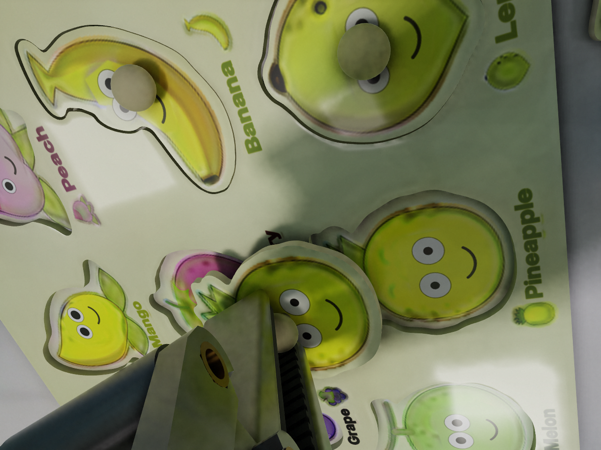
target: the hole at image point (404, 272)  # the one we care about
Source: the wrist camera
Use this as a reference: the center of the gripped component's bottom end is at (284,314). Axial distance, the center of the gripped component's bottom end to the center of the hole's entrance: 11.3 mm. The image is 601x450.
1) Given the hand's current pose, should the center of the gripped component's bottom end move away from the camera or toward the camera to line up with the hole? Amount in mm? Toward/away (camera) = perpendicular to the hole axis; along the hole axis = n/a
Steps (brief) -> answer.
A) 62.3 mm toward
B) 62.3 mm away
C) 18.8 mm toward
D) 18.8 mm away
Leading end at (284,314), hole at (404,272)
Gap along the axis ≈ 11.3 mm
Pushed straight in, it lands at (292,295)
Its miss has a component of 46.7 px away from the camera
Scale that way ≈ 2.49 px/mm
Offset = 46.7 / 2.49 = 18.8 mm
Final answer: C
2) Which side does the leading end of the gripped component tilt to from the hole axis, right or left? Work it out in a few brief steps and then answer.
Leading end at (284,314)
10 mm back along its center line: (275,334)
If it were straight, that would be at (276,334)
The difference has a component of 1.0 px left
At about 3.24 px/mm, that's 1.0 / 3.24 = 0.3 mm
Its tail end leans asin(0.3 / 10) = 2° that way, so its leading end points right
Final answer: Right
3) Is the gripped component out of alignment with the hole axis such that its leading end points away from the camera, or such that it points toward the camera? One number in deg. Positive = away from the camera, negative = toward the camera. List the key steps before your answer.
If it were straight, the gripped component would be seen about 40° from end-on
It's seen about 41° from end-on
Its tail end leans 41 - 40 = 1° away from the camera, so its leading end points toward the camera
Final answer: -1
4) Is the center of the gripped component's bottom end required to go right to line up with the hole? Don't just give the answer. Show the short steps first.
Leading end at (284,314), hole at (404,272)
Gap along the axis ≈ 11.3 mm
Pushed straight in, it lands at (292,295)
Its miss has a component of 105.8 px left
Scale that way ≈ 3.01 px/mm
Offset = 105.8 / 3.01 = 35.1 mm
Final answer: Yes
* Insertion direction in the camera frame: [0.21, -0.42, 0.88]
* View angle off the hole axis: 31°
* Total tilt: 2°
